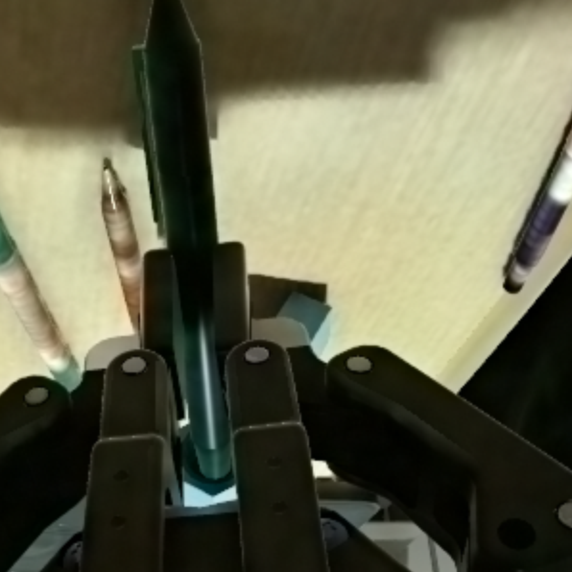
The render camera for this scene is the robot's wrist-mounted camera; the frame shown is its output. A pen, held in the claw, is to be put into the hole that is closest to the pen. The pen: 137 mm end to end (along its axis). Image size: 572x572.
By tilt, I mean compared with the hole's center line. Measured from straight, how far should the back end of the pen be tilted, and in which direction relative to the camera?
17°, toward the camera
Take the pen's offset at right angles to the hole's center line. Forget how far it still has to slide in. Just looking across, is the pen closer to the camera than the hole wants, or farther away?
closer
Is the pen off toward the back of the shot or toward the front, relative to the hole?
Toward the front
